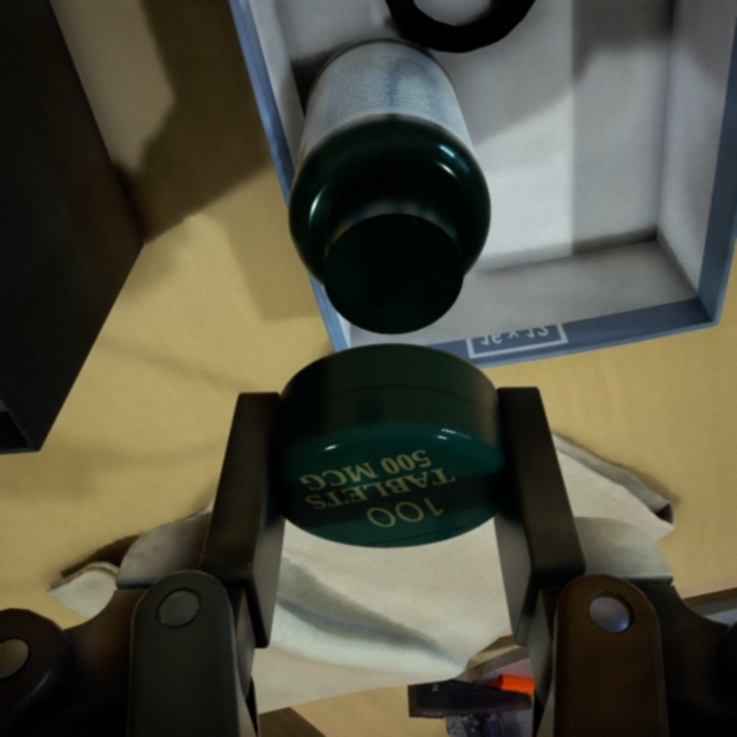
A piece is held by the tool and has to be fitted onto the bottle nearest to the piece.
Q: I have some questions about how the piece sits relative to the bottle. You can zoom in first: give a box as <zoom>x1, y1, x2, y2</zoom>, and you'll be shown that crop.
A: <zoom>100, 80, 530, 510</zoom>
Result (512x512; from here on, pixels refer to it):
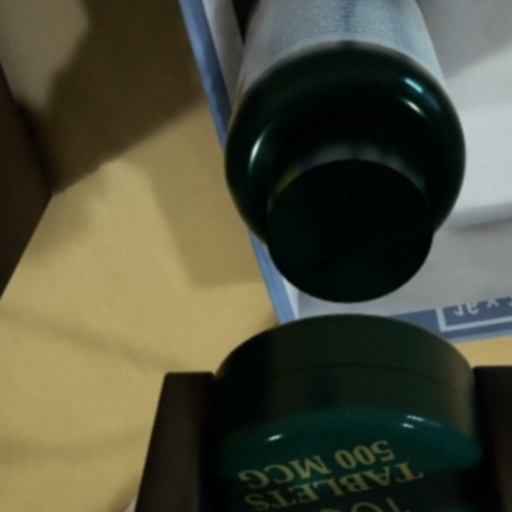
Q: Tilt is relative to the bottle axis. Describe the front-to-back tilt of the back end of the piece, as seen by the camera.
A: Leaning away from the camera
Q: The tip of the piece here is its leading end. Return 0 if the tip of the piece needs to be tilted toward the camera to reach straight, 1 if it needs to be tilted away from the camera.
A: 1
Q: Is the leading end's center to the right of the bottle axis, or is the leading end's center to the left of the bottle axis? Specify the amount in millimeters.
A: left, 2.7 mm
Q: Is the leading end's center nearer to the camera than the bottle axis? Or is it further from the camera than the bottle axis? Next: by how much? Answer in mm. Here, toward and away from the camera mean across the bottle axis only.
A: further, 3.9 mm
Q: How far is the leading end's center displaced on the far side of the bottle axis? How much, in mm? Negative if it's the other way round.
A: 3.9
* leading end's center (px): [342, 395]
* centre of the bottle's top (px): [349, 235]
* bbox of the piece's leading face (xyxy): [210, 310, 475, 461]
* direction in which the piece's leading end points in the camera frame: [-0.01, -0.78, 0.62]
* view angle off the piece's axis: 55 degrees
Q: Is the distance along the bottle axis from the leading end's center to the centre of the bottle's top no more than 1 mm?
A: no
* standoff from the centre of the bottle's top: 39.0 mm
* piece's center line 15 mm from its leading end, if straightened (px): [346, 470]
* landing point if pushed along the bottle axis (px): [336, 254]
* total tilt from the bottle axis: 12 degrees
